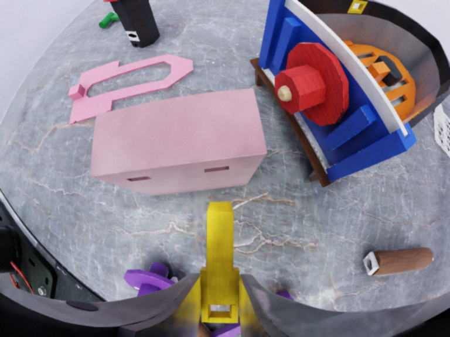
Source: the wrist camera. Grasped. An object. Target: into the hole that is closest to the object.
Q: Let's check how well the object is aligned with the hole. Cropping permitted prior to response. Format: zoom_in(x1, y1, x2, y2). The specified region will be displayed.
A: zoom_in(160, 130, 360, 330)
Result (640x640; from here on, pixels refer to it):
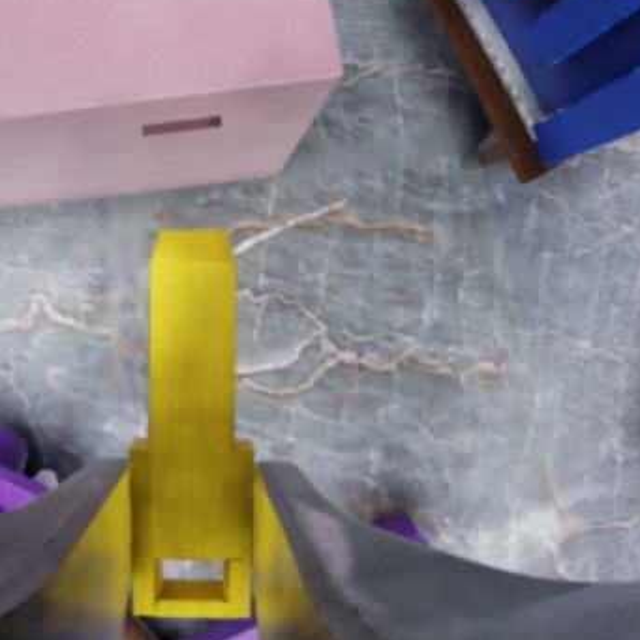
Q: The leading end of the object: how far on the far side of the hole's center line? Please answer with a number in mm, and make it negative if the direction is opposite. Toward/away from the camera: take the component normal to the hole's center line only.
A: -3.9
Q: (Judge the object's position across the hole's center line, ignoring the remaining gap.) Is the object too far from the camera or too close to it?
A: Too close to the camera, by 3.9 mm.
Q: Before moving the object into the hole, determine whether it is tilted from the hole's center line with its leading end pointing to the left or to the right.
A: Right
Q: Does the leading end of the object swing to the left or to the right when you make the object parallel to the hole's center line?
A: Left
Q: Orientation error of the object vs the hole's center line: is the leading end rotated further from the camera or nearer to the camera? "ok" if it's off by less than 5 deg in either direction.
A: ok
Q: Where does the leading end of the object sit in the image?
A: (193, 230)
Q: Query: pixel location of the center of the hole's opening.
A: (181, 126)
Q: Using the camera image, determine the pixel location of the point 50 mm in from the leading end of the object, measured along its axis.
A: (192, 533)
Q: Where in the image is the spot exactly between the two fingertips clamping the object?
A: (191, 460)
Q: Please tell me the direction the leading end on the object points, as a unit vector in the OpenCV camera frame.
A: [0.01, -0.98, 0.22]
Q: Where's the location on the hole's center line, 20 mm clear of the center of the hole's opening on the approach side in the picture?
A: (195, 246)
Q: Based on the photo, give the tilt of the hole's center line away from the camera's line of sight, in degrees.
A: 77 deg
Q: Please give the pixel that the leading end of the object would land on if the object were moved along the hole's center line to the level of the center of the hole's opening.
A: (180, 120)
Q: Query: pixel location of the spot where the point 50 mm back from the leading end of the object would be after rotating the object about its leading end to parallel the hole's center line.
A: (233, 533)
